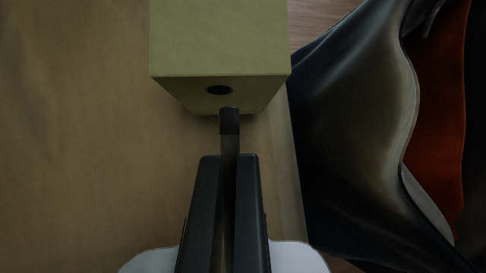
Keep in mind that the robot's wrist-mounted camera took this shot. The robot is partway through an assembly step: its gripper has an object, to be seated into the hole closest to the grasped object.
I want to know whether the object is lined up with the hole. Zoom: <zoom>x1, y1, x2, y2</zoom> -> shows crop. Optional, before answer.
<zoom>130, 0, 320, 190</zoom>
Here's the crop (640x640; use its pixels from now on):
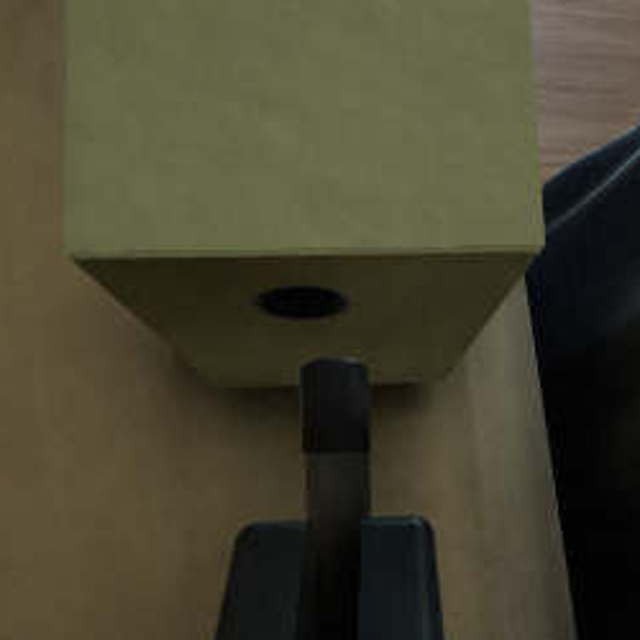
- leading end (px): (333, 360)
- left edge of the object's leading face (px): (298, 361)
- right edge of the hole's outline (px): (345, 304)
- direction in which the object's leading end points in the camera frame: [-0.03, -1.00, -0.05]
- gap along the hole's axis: 9 mm
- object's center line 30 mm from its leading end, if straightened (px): (342, 630)
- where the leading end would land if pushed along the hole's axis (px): (330, 284)

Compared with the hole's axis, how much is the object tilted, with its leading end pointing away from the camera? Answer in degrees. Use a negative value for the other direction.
-8

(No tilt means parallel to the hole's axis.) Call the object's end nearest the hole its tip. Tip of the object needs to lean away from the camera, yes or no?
Yes

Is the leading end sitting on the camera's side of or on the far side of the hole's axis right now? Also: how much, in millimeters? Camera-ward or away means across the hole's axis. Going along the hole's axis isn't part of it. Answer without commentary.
camera's side, 6 mm

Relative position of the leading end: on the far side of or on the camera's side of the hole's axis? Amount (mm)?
camera's side, 6 mm
